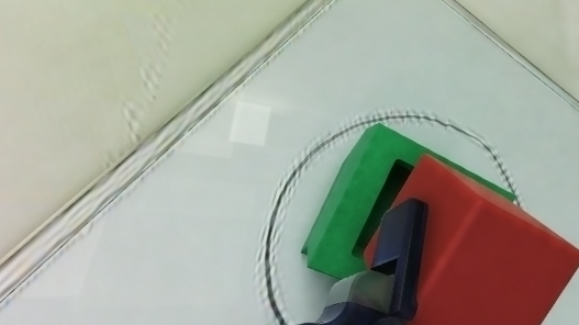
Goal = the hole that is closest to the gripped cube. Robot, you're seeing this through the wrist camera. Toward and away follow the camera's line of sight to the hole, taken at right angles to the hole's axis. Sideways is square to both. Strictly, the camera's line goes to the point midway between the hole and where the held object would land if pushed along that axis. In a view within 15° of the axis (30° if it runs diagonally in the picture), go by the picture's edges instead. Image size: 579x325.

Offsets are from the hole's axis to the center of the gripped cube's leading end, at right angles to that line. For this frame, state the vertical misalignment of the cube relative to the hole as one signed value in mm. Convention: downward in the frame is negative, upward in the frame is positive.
+5 mm
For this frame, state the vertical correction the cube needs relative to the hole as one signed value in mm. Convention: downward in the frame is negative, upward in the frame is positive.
-5 mm
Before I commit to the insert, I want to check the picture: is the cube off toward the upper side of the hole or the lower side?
It's off toward the upper side in the picture.
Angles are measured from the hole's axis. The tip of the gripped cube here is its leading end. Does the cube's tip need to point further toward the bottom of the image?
Yes
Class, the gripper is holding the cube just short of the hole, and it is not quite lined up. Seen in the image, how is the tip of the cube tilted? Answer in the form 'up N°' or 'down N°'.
up 13°
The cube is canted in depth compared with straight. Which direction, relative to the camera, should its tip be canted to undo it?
Away from the camera
